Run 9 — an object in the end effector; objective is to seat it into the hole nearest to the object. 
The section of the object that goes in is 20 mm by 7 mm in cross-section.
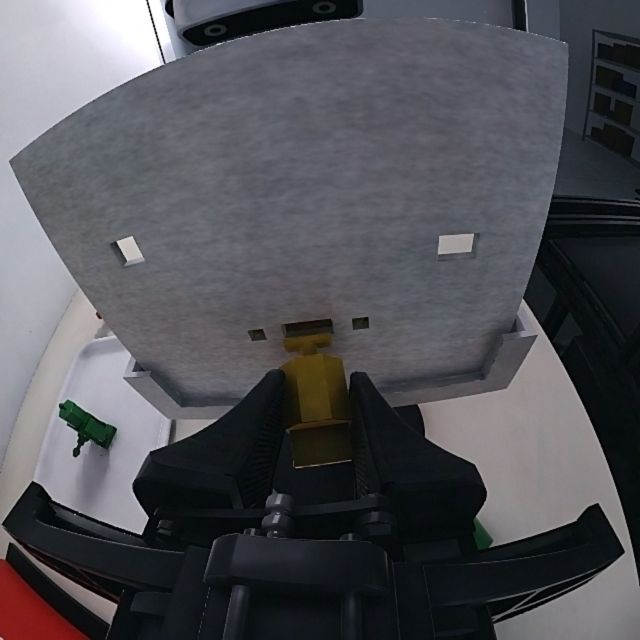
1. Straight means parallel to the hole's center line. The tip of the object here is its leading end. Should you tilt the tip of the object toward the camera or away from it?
away

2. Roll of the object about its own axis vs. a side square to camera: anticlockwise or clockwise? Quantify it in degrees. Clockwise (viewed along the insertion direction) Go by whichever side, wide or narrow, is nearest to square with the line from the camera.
2 degrees anticlockwise

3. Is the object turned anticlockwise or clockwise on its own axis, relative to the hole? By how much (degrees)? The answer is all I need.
4 degrees clockwise

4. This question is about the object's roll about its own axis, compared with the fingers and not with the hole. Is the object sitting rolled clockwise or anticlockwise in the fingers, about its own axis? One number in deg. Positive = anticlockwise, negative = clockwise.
+4

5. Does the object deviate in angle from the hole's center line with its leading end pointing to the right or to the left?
left

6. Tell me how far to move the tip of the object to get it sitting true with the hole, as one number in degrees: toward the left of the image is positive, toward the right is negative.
-8°
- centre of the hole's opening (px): (307, 329)
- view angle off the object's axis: 63 degrees
